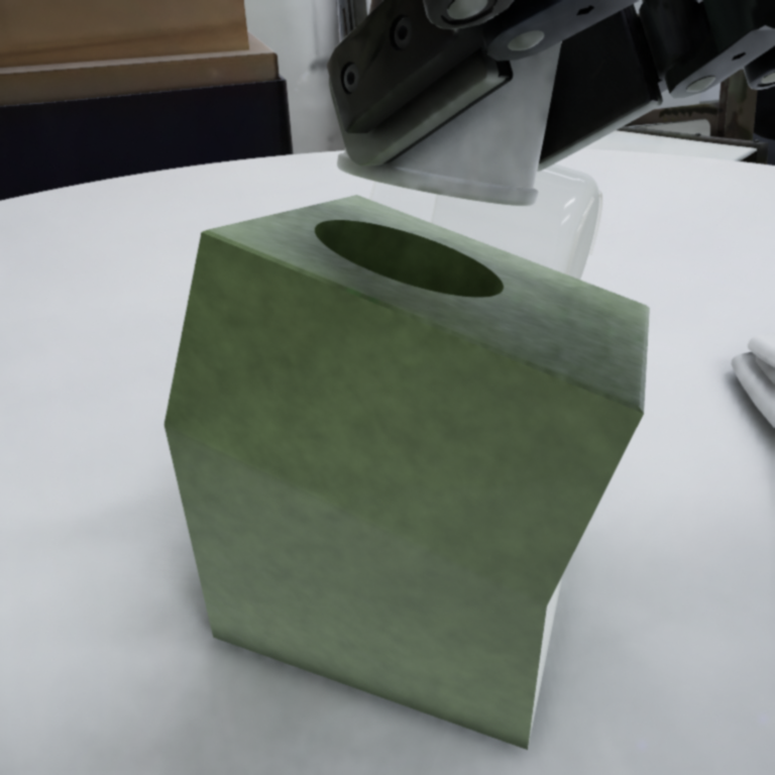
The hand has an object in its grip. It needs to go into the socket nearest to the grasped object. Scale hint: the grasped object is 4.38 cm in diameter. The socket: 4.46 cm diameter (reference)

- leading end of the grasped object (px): (434,188)
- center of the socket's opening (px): (410,255)
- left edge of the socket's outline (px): (316,225)
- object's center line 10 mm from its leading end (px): (444,141)
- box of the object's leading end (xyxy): [336, 167, 533, 211]
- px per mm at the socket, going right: 4.4
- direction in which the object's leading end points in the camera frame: [-0.19, 0.92, 0.33]
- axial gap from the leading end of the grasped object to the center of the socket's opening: 15.9 mm
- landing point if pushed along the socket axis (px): (412,256)
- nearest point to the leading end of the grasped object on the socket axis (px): (432,187)

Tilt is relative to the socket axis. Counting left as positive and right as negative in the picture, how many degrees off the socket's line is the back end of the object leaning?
6°

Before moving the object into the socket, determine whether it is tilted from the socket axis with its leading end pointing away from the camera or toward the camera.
toward

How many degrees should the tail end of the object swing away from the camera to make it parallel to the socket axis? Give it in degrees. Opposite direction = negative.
-5

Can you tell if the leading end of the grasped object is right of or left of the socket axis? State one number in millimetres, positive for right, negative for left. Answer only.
0.6

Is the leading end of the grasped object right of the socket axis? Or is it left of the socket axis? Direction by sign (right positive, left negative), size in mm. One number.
0.6
